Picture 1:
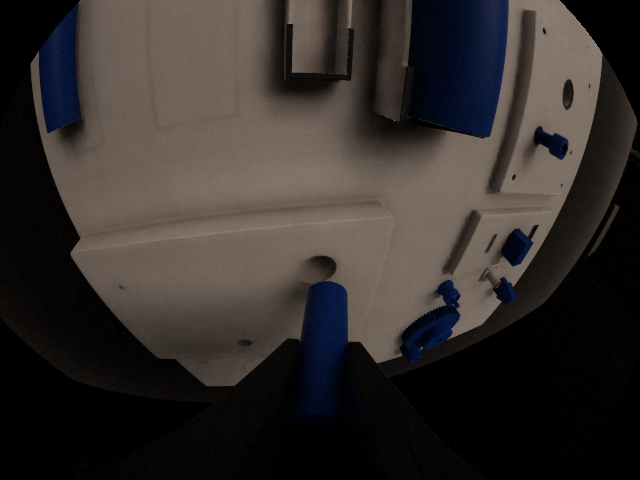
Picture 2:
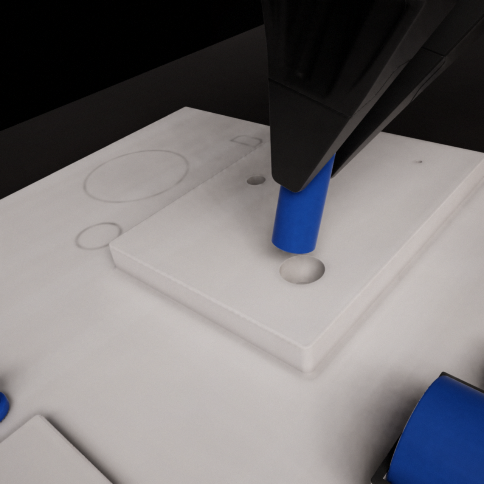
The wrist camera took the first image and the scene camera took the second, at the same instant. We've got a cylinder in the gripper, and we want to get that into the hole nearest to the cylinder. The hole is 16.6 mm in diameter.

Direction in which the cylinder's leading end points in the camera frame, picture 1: [0.07, -0.56, 0.82]
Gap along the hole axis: 12.1 mm
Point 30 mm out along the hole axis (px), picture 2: (297, 201)
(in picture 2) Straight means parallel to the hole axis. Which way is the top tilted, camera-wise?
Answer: Away from the camera.
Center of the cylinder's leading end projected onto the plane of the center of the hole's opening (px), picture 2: (295, 269)
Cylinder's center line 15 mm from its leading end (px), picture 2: (300, 205)
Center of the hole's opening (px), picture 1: (317, 270)
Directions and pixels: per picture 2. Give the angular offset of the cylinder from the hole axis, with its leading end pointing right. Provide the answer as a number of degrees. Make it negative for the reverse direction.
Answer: -13
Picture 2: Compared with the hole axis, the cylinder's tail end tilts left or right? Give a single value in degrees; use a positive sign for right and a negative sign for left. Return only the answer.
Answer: +13
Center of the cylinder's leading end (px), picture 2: (293, 243)
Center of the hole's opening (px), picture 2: (301, 268)
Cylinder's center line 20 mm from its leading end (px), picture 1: (324, 336)
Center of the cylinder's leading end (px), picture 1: (327, 294)
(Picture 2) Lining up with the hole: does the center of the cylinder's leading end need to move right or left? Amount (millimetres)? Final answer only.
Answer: 2.5 mm right
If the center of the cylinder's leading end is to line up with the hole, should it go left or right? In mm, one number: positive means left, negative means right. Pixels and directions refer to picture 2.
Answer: -2.5
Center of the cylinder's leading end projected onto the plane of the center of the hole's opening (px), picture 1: (321, 272)
